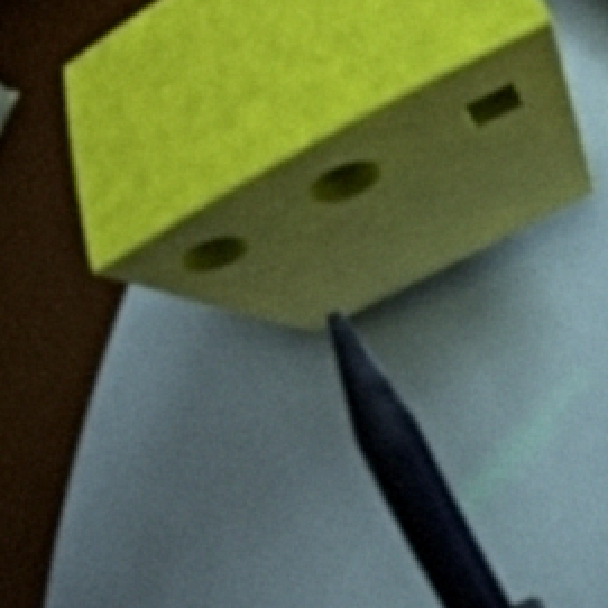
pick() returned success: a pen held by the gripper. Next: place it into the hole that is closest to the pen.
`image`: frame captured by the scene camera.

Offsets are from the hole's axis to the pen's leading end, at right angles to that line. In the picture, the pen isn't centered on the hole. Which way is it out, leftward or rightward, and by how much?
Leftward, 8.9 mm
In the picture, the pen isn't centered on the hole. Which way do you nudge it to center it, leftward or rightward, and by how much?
Rightward, 8.9 mm
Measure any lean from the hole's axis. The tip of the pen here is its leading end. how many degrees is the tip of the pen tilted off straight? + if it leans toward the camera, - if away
+14°
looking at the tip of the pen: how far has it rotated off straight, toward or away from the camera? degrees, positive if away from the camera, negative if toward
-14°
